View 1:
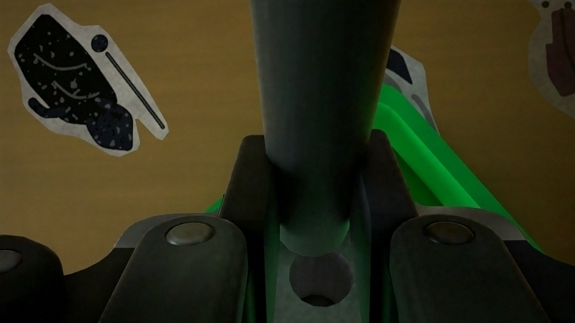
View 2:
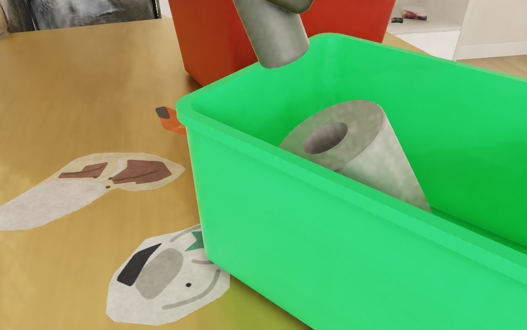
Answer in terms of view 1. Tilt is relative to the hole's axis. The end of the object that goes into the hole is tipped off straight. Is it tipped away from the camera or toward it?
away

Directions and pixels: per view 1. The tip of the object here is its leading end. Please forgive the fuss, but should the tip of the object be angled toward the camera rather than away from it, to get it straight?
Yes

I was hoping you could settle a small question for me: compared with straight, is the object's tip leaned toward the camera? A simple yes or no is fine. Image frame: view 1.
No

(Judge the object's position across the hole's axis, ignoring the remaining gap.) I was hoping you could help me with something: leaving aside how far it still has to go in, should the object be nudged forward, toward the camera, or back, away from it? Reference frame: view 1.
back

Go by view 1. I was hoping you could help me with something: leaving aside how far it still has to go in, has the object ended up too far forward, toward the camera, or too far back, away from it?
forward

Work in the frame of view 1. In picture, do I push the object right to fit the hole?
Yes

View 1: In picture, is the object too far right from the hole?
No
